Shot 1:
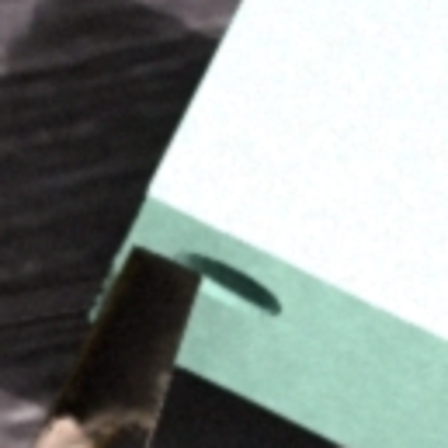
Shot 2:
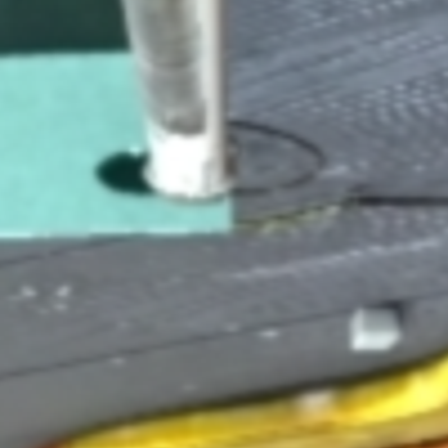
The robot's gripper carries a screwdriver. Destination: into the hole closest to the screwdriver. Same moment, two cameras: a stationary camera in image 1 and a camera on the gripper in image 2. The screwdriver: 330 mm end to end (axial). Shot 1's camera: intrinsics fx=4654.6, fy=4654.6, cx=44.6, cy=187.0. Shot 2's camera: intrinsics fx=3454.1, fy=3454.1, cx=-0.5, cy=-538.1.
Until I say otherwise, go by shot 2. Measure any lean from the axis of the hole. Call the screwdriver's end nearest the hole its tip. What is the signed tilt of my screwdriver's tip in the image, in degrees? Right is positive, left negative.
3°
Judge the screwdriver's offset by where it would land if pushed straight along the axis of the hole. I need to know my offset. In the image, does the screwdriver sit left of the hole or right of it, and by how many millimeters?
Right of it, 5.2 mm
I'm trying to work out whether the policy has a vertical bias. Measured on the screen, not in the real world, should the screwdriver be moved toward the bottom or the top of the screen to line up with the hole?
Top
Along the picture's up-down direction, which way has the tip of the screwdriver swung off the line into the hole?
Downward
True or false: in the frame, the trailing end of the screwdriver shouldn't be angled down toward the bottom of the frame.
False
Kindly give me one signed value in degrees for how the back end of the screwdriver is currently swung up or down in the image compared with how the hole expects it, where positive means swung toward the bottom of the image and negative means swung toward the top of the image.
-6°
